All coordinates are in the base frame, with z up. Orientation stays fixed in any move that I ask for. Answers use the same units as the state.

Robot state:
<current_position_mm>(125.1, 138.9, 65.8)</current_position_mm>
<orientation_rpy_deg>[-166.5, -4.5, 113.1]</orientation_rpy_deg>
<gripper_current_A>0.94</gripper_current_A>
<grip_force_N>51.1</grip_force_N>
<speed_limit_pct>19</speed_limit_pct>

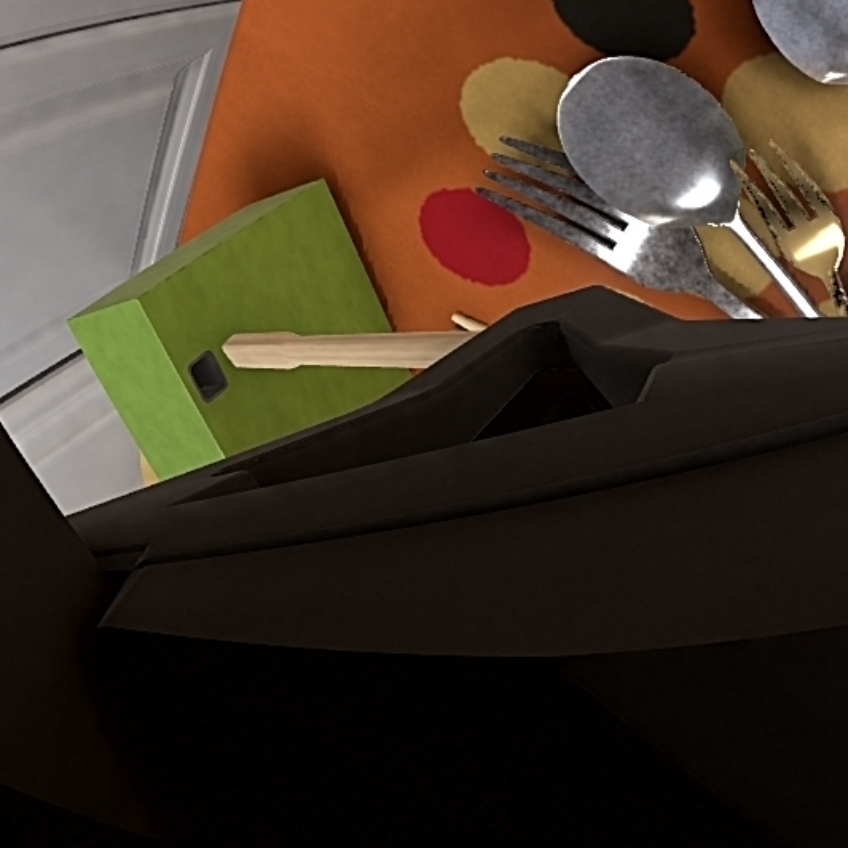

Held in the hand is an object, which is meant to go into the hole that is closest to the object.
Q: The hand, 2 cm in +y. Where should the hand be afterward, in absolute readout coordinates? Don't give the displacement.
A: (125.1, 158.9, 65.8)

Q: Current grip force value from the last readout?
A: 51.1 N
